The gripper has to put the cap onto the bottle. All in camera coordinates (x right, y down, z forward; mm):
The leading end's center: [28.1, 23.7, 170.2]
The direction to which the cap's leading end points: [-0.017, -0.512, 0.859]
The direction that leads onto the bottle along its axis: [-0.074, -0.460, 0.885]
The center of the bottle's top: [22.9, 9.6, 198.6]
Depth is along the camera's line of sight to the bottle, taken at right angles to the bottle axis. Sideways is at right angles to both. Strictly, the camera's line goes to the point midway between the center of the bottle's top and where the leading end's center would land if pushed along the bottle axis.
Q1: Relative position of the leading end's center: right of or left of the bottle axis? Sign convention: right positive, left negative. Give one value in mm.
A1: 3
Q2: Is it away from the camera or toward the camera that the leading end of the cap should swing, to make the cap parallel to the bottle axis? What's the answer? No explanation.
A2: Away
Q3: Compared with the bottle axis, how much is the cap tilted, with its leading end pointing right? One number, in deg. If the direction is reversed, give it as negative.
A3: 4.2
